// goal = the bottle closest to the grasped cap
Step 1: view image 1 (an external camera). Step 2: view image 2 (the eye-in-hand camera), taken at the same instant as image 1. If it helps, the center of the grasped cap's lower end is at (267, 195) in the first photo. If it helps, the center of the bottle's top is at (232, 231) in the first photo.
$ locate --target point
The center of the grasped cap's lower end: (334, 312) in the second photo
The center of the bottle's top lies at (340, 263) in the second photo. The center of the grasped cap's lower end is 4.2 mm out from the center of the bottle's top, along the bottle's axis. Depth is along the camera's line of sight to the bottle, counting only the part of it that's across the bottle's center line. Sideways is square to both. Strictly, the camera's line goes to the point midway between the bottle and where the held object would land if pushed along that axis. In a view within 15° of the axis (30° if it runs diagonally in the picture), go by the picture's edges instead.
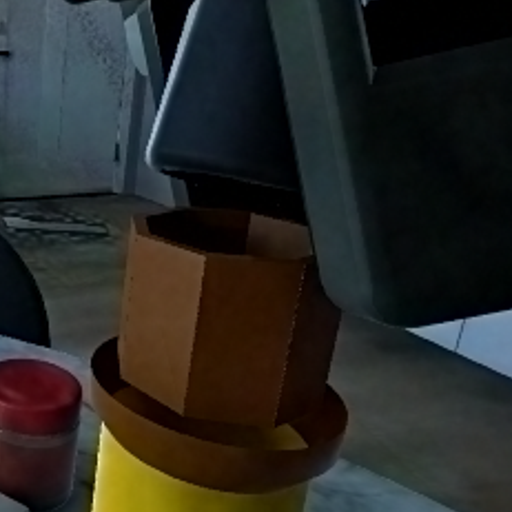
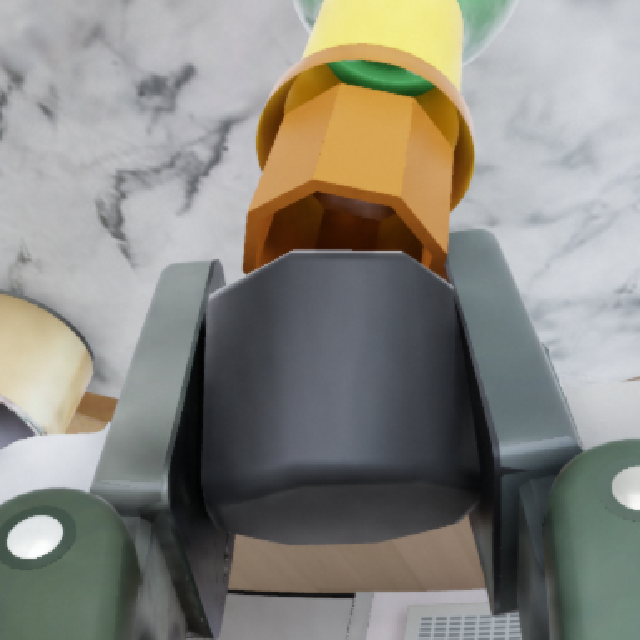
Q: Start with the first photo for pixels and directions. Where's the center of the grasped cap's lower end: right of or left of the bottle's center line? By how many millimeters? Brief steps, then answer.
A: Leading end at (267, 195), bottle at (232, 231)
Gap along the axis ≈ 4.2 mm
Pushed straight on, it lands at (261, 232)
Its miss has a component of 28.4 px right
Scale that way ≈ 10.43 px/mm
Offset = 28.4 / 10.43 = 2.7 mm
So: 2.7 mm right

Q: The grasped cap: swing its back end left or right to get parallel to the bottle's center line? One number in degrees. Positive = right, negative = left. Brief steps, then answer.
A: Leading end at (267, 195)
10 mm back along its center line: (297, 105)
If it were straight, that would be at (283, 102)
The difference has a component of 14.9 px right
At about 11.22 px/mm, that's 14.9 / 11.22 = 1.3 mm
Its back end leans asin(1.3 / 10) = 7° that way, so its leading end points left
So: -7

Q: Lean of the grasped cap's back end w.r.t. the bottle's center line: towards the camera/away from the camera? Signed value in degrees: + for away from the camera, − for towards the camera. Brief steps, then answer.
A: If it were straight, the grasped cap would be seen about 78° from end-on
It's seen about 94° from end-on
Its back end leans 94 - 78 = 16° away from the camera, so its leading end points towards the camera
So: 16
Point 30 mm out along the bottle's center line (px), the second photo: (278, 525)
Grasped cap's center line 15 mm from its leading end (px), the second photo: (342, 452)
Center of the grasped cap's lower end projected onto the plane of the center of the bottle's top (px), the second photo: (340, 283)
